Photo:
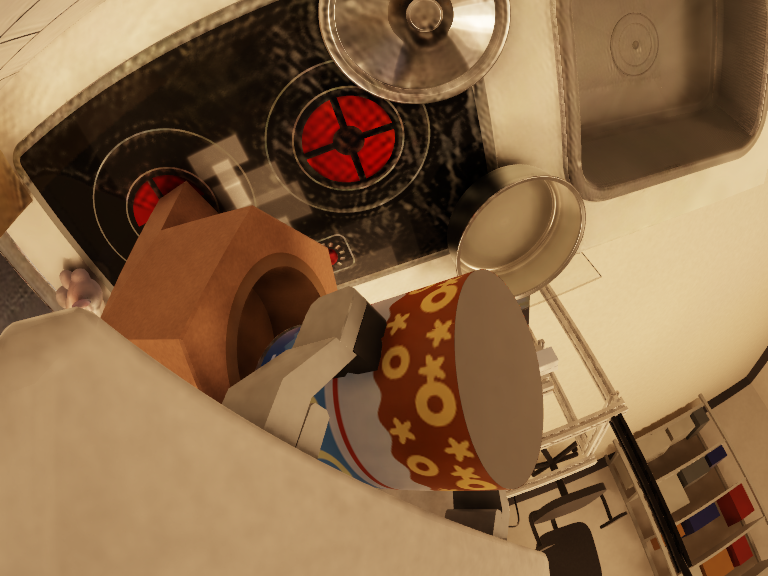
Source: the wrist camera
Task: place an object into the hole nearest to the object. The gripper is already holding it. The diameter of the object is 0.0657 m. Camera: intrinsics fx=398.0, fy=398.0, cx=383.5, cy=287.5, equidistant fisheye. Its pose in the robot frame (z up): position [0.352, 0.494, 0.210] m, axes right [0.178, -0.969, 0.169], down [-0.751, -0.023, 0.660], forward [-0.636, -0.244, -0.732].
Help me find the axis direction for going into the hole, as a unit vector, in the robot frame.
[-0.45, 0.82, -0.35]
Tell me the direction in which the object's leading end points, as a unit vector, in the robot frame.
[-0.70, 0.60, -0.37]
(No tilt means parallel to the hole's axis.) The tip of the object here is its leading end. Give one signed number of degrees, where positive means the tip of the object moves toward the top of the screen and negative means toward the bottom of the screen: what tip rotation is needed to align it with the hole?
7
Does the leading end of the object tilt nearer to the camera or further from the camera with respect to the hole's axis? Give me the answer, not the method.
Further
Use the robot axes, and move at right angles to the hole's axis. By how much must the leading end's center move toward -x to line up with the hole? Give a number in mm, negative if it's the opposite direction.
-14
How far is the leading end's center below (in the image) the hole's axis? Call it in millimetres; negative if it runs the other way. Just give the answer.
+22
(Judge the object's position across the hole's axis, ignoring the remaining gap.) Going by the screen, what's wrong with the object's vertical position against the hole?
It's low
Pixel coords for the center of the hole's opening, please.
[292, 350]
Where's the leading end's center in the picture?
[319, 404]
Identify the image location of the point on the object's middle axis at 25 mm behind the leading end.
[365, 399]
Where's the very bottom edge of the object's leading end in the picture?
[327, 484]
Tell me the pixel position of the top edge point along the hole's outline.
[295, 268]
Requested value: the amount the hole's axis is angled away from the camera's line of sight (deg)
57
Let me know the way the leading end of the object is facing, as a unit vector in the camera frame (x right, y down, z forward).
[-0.77, 0.27, 0.57]
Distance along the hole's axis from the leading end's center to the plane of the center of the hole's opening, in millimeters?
12 mm
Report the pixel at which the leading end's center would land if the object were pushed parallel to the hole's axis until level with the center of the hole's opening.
[293, 402]
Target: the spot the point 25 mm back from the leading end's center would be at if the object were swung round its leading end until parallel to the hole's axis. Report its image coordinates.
[377, 406]
